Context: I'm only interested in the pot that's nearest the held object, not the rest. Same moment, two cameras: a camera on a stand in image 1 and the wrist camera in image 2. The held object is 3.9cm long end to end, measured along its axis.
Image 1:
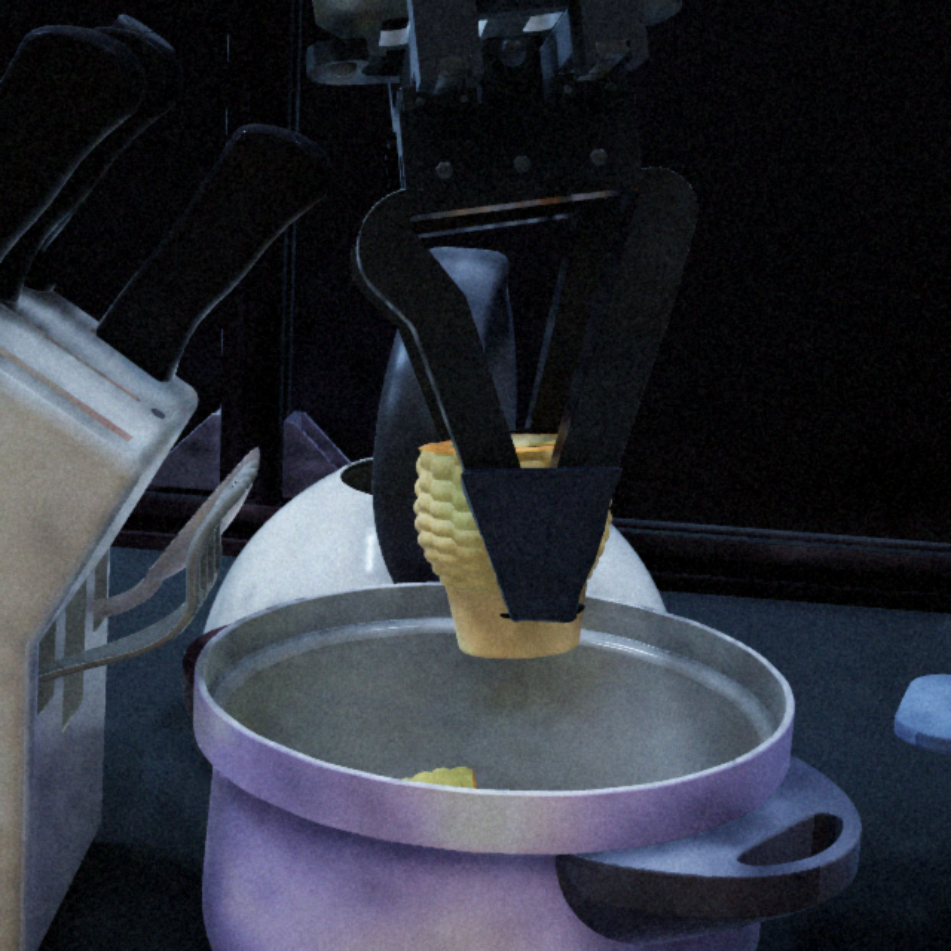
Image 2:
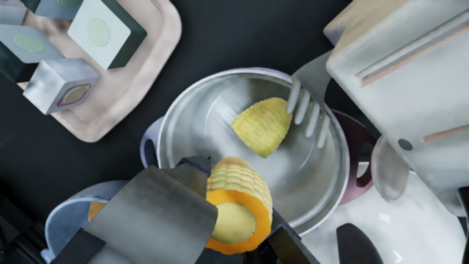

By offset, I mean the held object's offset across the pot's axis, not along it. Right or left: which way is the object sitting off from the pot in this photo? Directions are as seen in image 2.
left

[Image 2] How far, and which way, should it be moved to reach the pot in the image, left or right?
5.5 mm right

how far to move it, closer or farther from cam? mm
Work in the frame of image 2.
closer, 1.7 mm

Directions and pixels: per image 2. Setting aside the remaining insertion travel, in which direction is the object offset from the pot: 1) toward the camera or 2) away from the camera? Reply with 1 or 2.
2

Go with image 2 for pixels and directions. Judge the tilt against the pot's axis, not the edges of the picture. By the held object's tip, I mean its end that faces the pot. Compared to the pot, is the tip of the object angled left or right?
Left.

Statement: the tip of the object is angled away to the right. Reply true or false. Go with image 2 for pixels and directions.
false
